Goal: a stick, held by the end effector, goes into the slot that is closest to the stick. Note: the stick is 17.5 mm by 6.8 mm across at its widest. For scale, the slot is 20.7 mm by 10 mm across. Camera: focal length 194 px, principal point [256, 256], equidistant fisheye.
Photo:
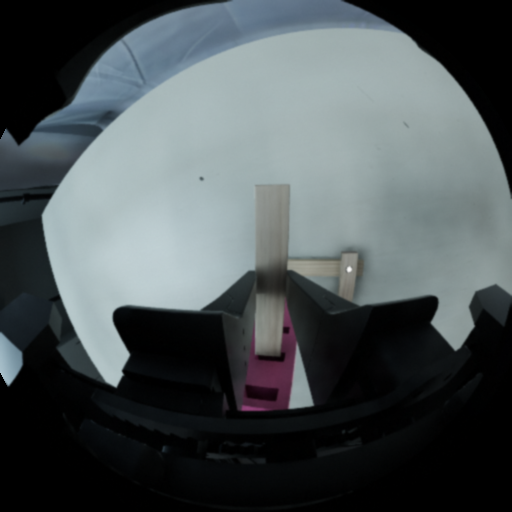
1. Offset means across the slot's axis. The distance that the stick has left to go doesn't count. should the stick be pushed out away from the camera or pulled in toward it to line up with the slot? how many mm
pulled in toward the camera, 2 mm
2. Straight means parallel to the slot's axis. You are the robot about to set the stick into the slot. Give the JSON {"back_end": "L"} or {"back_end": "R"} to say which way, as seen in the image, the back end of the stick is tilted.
{"back_end": "R"}
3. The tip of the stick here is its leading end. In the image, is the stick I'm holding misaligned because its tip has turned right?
No
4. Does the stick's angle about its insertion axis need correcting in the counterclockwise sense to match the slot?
No.
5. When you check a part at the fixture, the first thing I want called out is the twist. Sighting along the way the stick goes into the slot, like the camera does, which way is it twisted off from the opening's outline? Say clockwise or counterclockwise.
counterclockwise
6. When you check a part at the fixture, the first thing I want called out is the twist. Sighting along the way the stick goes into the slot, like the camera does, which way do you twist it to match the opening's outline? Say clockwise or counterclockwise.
clockwise
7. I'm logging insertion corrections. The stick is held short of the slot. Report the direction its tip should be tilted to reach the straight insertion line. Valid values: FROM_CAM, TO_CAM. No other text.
TO_CAM
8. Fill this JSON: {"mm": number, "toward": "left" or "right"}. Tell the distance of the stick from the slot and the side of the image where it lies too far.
{"mm": 1, "toward": "left"}
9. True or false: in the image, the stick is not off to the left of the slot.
False
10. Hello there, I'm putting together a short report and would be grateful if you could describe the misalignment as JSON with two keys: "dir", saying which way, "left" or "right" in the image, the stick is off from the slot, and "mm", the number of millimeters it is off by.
{"dir": "left", "mm": 1}
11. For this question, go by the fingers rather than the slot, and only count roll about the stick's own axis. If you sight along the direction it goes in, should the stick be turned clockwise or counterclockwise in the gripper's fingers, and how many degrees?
Counterclockwise, 7 degrees
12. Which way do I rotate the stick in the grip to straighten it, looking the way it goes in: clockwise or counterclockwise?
counterclockwise
